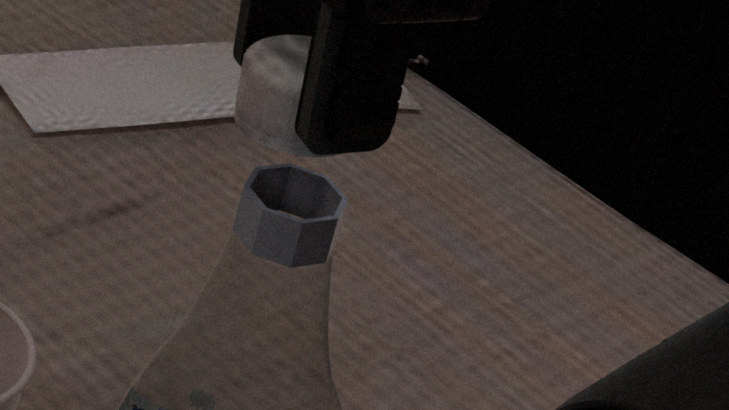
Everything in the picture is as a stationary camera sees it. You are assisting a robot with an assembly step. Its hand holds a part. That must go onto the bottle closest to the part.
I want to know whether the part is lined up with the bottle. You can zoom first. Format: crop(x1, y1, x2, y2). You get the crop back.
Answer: crop(140, 70, 390, 320)
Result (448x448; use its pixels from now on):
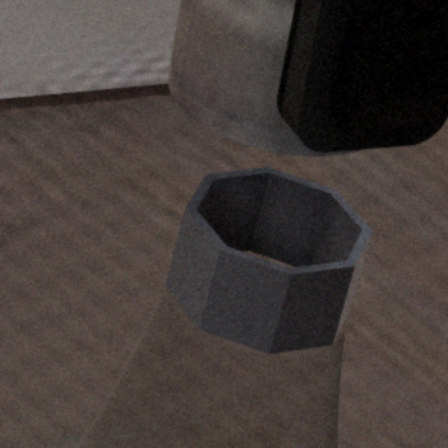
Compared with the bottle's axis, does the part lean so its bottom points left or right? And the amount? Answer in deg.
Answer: Right, 3°
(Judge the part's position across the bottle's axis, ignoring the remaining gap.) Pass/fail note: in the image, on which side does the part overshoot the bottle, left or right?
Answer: Left
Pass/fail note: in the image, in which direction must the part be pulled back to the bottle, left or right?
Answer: Right
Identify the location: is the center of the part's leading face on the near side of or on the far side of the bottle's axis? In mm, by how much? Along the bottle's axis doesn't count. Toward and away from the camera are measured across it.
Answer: Far side, 3.4 mm
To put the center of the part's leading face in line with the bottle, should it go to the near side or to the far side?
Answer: Near side
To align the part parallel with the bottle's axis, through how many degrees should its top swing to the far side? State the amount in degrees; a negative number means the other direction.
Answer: -2
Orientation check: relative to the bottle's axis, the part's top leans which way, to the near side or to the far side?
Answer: Far side
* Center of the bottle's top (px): [279, 219]
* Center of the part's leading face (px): [282, 97]
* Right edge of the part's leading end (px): [396, 121]
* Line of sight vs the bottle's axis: 58°
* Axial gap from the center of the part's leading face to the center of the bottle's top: 16.8 mm
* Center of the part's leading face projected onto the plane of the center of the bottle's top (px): [255, 199]
